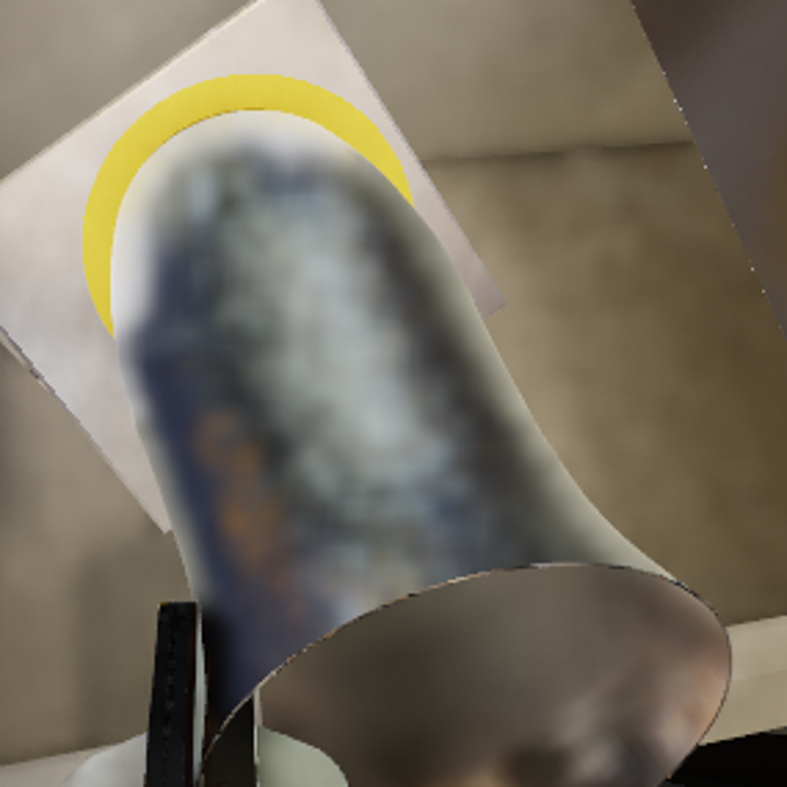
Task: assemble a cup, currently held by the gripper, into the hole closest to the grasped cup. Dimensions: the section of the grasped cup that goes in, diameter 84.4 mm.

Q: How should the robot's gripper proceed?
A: Swing the cup's tail end 5° to the left and 17° toward the top of the picture, pivoting on its leading end. Shift the cup 3.7 mm to the right and 6.6 mm toward the bottom of the picture. Then guide it straight in.
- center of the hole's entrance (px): (251, 245)
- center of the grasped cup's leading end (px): (245, 233)
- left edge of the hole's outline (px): (115, 247)
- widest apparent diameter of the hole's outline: 270 px
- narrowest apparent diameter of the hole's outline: 259 px
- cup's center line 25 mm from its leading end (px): (264, 277)
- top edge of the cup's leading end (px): (256, 109)
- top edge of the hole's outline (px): (253, 108)

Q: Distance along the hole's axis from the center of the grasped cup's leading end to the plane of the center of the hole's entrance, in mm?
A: Unclear when looking along the axis: about 5 to 34 mm. A look from the side would settle it.
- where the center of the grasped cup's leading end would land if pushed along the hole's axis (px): (240, 225)
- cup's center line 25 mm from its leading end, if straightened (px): (257, 252)
